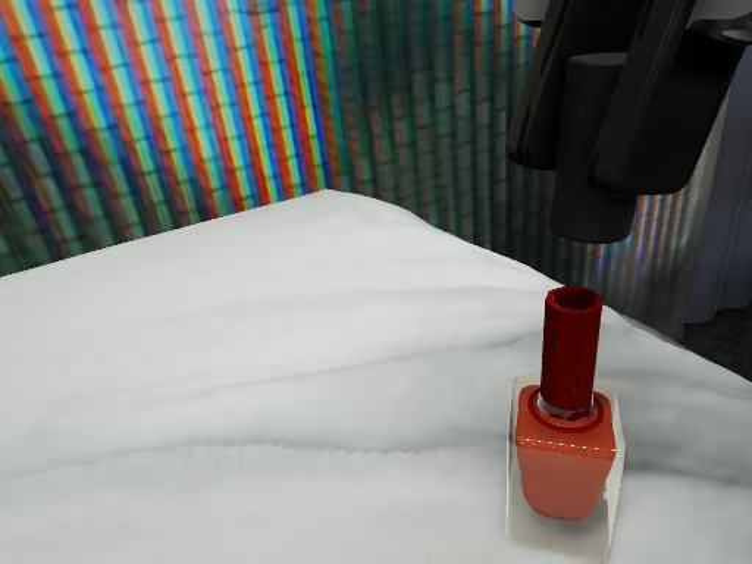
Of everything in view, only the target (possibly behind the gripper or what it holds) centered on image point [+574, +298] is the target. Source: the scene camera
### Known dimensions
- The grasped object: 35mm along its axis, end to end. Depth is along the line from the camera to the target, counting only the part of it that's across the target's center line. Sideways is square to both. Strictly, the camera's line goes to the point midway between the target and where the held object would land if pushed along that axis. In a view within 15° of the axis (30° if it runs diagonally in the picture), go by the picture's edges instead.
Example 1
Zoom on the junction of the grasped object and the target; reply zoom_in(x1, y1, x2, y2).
zoom_in(352, 30, 752, 430)
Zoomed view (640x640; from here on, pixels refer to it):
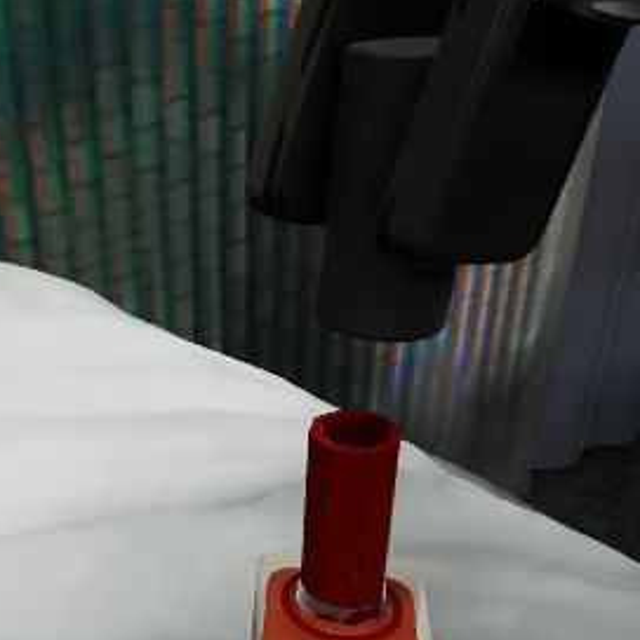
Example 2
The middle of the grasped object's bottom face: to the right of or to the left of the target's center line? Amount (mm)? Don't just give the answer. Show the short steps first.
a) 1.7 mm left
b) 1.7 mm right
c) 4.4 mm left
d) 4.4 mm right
Leading end at [378, 317], target at [354, 430]
Gap along the axis ≈ 15.2 mm
Pushed straight on, it lands at [369, 414]
Its miss has a component of 13.0 px right
Scale that way ≈ 7.5 px/mm
Offset = 13.0 / 7.5 = 1.7 mm
Answer: b
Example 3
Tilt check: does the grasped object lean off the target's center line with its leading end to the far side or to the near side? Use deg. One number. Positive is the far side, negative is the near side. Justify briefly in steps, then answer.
If it were straight, the grasped object would be seen about 68° from end-on
It's seen about 67° from end-on
Its tail end leans 68 - 67 = 1° to the near side, so its leading end points to the far side
Answer: +1
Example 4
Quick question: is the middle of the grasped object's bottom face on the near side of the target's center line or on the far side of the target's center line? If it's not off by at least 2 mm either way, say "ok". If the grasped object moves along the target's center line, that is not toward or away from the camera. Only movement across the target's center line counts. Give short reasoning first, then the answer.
Leading end at [378, 317], target at [354, 430]
Gap along the axis ≈ 15.2 mm
Pushed straight on, it lands at [369, 414]
Its miss has a component of 17.4 px to the far side
Scale that way ≈ 3.37 px/mm
Offset = 17.4 / 3.37 = 5.2 mm
Answer: far side
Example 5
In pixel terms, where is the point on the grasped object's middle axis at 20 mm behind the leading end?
[402, 170]
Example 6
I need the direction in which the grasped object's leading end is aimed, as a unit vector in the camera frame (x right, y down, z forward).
[0.06, 0.87, 0.49]
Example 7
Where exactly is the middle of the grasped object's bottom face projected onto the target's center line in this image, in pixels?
[363, 331]
